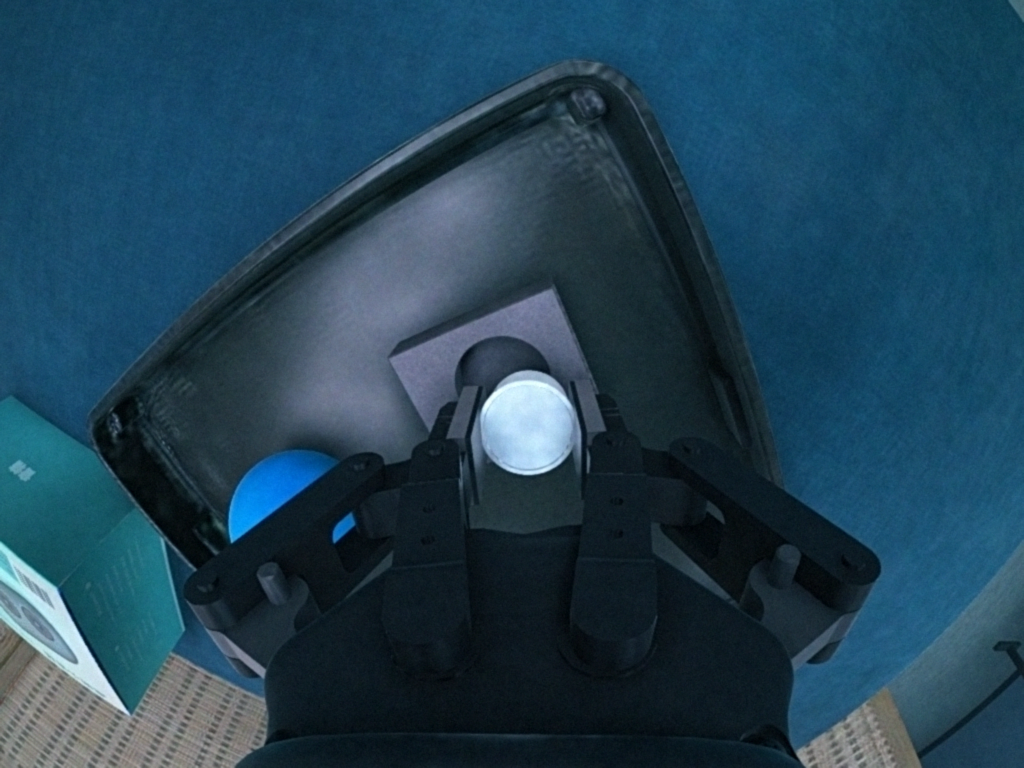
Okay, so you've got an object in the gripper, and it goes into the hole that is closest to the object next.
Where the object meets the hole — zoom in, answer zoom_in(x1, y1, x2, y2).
zoom_in(360, 260, 590, 490)
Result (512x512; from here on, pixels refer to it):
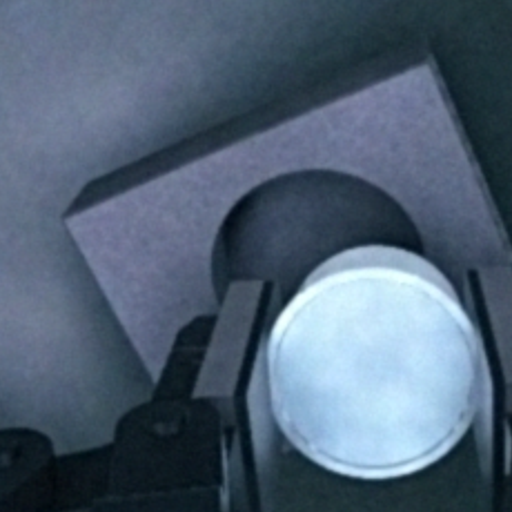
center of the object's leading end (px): (376, 331)
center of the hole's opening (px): (318, 272)
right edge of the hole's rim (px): (426, 280)
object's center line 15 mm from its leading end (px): (374, 358)
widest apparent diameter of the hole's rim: 217 px
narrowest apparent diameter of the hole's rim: 198 px
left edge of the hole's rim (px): (210, 265)
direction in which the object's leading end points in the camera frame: [0.05, -0.20, 0.98]
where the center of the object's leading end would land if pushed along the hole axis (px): (376, 316)
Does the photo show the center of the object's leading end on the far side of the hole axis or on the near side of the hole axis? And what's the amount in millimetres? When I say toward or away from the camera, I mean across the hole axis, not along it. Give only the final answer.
7 mm to the far side
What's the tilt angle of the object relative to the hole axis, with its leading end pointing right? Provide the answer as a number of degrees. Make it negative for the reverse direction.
2
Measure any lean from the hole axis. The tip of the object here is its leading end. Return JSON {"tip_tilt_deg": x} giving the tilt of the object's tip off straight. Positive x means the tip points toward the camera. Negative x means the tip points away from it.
{"tip_tilt_deg": -12}
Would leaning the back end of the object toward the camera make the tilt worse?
Yes
